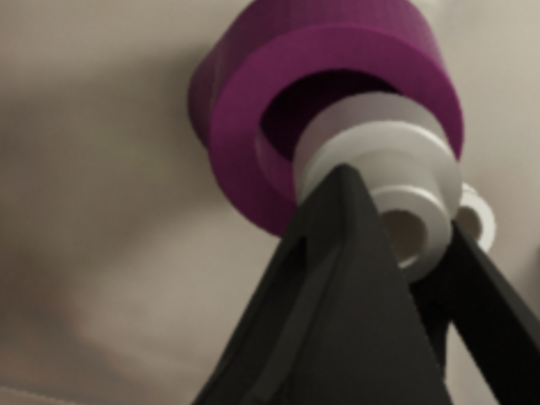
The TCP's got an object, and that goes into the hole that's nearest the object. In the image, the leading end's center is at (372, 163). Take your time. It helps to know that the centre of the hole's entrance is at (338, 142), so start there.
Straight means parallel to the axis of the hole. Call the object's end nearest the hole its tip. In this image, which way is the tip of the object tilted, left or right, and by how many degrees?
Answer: Left, 3 degrees

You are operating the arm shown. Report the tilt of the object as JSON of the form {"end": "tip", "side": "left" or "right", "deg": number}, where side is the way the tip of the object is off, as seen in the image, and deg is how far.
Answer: {"end": "tip", "side": "left", "deg": 3}

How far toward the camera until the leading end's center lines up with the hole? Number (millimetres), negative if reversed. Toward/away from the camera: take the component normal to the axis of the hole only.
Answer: -0.5

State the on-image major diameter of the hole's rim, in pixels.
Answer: 164 px

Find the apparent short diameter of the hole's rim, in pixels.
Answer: 142 px

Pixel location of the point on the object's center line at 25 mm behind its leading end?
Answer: (392, 236)

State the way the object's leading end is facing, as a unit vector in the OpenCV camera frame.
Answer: [-0.20, -0.39, 0.90]

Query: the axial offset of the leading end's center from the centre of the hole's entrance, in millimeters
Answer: 10.7 mm

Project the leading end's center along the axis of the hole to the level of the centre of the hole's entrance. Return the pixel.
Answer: (367, 136)

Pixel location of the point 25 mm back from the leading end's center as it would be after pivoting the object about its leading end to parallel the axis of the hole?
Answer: (385, 241)

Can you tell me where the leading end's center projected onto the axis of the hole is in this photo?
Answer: (341, 170)
